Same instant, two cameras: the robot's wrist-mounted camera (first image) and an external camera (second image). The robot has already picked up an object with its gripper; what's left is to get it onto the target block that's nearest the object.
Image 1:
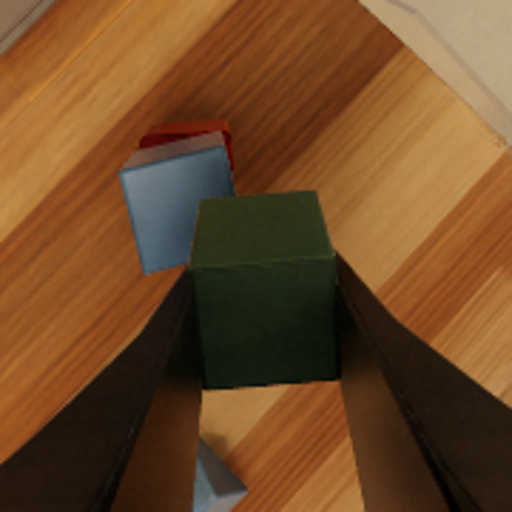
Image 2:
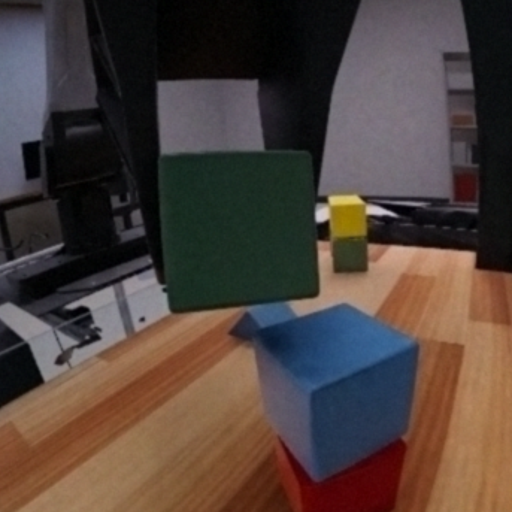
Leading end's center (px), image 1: [262, 245]
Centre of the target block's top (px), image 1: [183, 210]
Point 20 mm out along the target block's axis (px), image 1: [180, 235]
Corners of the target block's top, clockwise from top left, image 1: [117, 170], [224, 144], [248, 249], [142, 277]
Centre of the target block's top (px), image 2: [332, 336]
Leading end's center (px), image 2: [235, 296]
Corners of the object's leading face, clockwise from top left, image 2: [170, 295], [279, 283], [322, 298], [169, 316]
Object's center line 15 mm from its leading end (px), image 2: [230, 229]
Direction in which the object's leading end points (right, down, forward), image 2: [0.07, 0.99, 0.11]
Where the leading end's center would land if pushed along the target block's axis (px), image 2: [242, 341]
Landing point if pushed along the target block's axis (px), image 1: [258, 230]

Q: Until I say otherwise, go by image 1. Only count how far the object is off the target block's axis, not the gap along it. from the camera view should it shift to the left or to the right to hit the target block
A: to the left

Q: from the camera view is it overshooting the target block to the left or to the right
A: to the right

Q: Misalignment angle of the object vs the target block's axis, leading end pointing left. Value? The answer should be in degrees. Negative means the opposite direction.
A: -5

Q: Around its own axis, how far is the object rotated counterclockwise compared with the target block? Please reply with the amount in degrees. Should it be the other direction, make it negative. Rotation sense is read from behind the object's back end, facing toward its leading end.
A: -8

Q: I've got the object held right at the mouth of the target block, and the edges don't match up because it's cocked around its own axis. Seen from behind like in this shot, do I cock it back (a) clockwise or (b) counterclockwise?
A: b

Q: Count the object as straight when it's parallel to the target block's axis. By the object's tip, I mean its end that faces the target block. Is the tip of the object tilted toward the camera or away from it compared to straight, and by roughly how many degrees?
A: Toward the camera, 12°

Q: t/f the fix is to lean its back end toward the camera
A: true

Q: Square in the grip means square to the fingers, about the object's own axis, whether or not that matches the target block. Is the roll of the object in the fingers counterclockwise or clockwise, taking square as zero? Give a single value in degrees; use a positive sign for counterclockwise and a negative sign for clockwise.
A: +1

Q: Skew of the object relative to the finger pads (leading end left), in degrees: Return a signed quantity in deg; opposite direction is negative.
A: 0

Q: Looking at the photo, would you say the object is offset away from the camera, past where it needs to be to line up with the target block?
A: Yes

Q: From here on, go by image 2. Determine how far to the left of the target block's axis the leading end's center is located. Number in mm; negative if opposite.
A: +21

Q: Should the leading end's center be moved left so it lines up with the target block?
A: No
